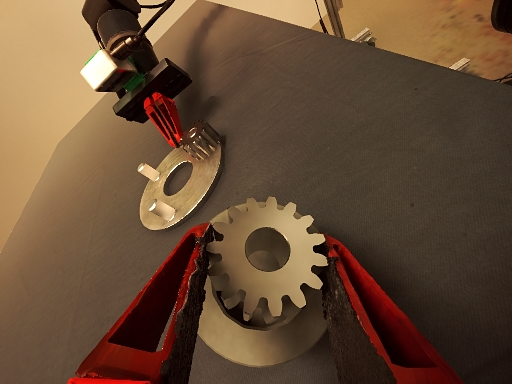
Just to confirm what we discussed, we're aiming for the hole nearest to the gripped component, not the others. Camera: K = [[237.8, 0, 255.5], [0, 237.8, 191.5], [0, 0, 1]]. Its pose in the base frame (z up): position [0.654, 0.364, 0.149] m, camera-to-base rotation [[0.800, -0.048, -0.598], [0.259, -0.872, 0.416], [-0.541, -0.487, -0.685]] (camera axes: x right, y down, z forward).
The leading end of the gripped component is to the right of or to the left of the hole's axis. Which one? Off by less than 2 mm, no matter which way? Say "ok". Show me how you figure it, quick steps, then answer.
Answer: Leading end at [262, 267], hole at [260, 272]
Gap along the axis ≈ 11.9 mm
Pushed straight in, it lands at [261, 271]
Its miss has a component of 0.1 px to the right
Scale that way ≈ 2.1 px/mm
Offset = 0.1 / 2.1 = 0.0 mm
=> ok

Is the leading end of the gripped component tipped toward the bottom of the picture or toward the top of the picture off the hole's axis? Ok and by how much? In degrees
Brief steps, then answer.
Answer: Leading end at [262, 267]
20 mm back along its center line: [266, 253]
If it were straight, that would be at [264, 260]
The difference has a component of 7.1 px toward the top of the picture
At about 2.85 px/mm, that's 7.1 / 2.85 = 2.5 mm
Its rear end leans asin(2.5 / 20) = 7° that way, so its leading end points toward the bottom of the picture
=> down, 7 deg

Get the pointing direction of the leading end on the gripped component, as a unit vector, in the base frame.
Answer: [-0.57, -0.13, -0.81]

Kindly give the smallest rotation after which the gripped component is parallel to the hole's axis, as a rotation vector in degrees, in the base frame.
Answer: [6, 0, -4]

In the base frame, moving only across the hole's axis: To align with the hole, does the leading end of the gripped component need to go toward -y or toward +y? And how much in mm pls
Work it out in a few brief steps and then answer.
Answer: Move to the right ≈ 0.0 mm, along [0.79, 0.26, -0.56]
Move toward the bottom of the picture ≈ 0.7 mm, along [0.21, -0.97, -0.15]
y: 0.0 × 0.26 + 0.7 × -0.97 = -0.7 mm
=> -y, 0.7 mm

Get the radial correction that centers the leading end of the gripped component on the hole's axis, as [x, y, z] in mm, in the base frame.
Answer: [0.1, -0.7, -0.1]

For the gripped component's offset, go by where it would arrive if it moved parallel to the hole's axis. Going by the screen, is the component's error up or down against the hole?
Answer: The error is up on the screen.

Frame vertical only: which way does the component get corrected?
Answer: Toward the bottom

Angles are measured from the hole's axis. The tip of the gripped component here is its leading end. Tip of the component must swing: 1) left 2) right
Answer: 2

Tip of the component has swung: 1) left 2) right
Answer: 1
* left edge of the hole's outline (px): [210, 272]
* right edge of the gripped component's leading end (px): [310, 268]
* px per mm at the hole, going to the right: 2.1
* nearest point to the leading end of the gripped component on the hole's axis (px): [262, 269]
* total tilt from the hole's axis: 7 deg
